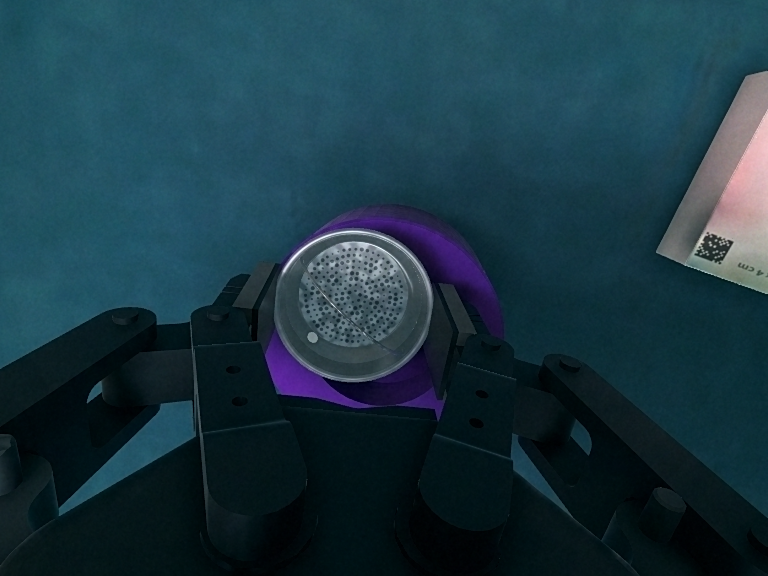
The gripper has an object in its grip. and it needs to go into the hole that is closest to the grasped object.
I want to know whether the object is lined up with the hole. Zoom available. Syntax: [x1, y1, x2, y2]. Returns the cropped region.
[180, 50, 550, 420]
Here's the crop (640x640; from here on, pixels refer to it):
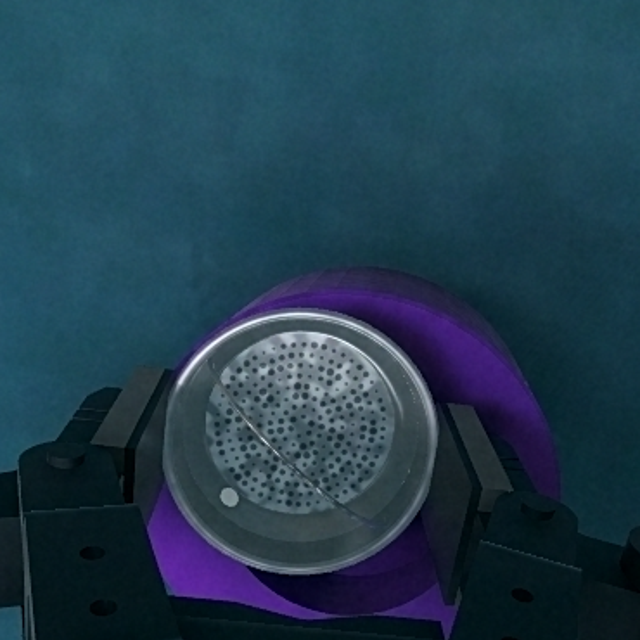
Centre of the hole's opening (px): (344, 503)
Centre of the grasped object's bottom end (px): (300, 425)
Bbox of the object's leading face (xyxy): [195, 321, 404, 522]
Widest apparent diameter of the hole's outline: 253 px
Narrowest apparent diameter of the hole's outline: 232 px
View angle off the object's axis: 16°
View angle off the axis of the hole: 24°
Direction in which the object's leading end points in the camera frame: [-0.07, -0.26, 0.96]
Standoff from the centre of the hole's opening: 2.9 mm
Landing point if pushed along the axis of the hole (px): (302, 421)
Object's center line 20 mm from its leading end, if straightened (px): (285, 458)
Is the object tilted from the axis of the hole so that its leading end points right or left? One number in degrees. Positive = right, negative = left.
-8
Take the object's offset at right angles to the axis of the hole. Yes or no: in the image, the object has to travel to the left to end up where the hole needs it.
No
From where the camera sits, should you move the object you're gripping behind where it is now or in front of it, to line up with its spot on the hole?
Behind
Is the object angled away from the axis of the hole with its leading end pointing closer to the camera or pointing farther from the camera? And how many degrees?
4° farther
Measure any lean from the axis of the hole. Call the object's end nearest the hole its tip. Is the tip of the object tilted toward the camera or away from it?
away
